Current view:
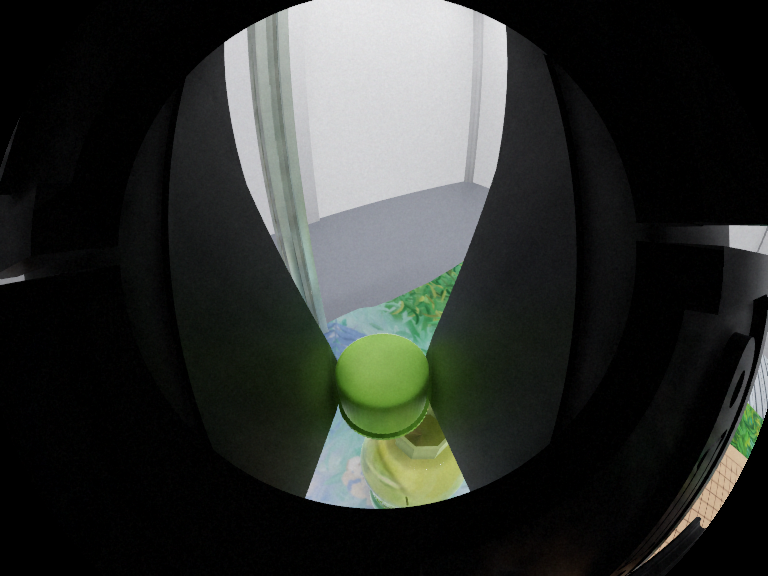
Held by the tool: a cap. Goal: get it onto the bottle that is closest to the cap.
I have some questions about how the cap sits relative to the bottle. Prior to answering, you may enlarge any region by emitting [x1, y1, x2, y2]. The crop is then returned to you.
[290, 280, 510, 500]
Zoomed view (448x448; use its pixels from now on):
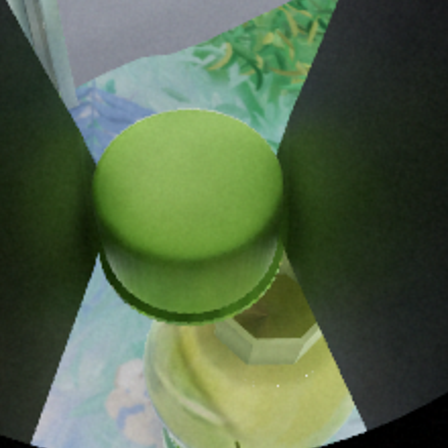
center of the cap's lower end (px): (191, 240)
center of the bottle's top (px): (276, 290)
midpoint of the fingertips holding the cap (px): (180, 192)
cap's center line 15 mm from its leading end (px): (188, 193)
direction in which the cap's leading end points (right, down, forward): [0.03, 0.79, 0.61]
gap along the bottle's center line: 22.7 mm
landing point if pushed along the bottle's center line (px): (192, 290)

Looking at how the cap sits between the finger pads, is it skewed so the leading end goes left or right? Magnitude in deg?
0°

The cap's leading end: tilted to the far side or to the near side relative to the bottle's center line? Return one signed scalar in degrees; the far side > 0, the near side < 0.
-1

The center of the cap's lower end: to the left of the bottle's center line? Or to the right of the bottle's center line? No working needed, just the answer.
left

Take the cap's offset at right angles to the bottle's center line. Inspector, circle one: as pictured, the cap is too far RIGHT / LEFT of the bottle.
Left

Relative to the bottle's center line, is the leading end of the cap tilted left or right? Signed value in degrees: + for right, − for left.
1
